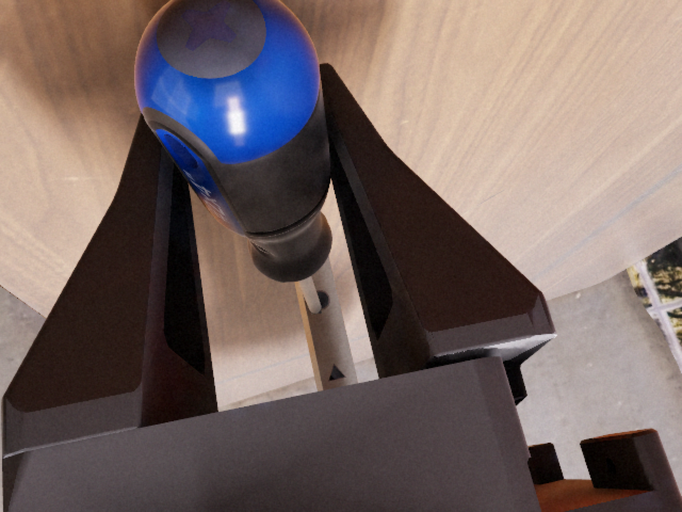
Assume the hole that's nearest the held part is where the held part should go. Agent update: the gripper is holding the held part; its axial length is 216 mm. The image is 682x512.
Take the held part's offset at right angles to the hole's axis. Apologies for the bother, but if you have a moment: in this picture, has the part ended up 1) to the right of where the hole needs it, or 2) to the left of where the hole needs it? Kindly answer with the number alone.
2

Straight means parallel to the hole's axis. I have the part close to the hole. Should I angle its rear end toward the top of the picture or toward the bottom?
Top

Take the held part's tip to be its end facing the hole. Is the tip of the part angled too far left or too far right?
Too far right

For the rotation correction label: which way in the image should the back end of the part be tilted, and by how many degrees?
Right, 7.0°

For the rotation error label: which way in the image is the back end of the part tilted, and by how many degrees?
Left, 7.0°

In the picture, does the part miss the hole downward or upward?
It misses downward in the picture.
